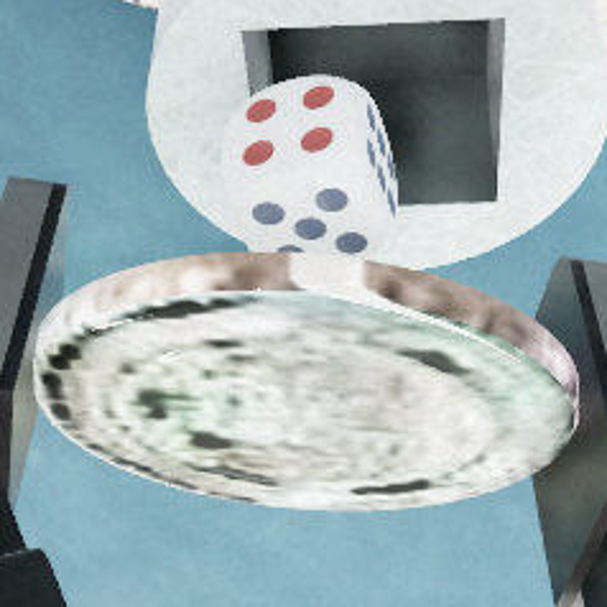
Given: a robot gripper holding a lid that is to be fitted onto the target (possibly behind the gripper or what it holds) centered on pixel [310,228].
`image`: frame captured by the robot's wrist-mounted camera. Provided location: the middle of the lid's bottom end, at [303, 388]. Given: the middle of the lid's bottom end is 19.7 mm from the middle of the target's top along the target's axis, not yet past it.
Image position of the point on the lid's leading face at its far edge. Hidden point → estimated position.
[302, 483]
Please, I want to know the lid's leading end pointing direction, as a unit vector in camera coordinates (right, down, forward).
[0.08, -0.89, 0.44]
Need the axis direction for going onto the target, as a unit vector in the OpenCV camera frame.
[0.04, -0.79, 0.61]
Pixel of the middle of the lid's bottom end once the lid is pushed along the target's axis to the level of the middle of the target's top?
[308, 255]
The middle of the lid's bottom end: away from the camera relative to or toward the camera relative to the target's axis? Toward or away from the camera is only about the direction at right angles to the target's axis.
Away
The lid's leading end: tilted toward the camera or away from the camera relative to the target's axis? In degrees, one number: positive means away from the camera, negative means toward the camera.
-11
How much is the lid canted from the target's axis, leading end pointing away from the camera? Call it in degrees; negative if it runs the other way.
-11
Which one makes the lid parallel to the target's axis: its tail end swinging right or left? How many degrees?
Right, 2°
